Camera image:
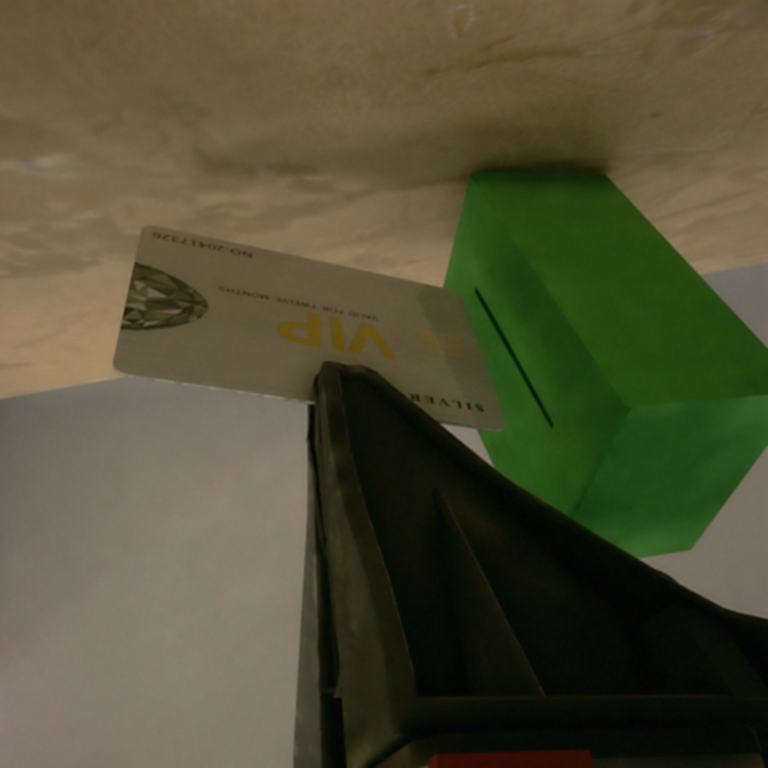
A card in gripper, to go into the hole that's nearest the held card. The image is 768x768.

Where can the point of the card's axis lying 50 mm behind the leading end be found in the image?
(288, 319)
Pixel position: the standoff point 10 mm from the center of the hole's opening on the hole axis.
(475, 353)
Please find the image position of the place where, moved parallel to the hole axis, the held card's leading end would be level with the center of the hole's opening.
(520, 352)
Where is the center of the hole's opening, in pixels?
(510, 350)
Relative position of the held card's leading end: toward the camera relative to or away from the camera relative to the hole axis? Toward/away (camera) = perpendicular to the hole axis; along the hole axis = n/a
Toward
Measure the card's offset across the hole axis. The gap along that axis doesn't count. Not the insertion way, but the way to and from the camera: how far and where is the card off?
5 mm too close to the camera
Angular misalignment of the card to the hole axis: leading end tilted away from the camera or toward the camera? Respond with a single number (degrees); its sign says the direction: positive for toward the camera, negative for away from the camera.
-1.2
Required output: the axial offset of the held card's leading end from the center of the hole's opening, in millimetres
11 mm
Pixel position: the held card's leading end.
(481, 355)
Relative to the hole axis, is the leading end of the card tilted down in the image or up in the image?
Down
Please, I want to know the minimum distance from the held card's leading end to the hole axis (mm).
5 mm
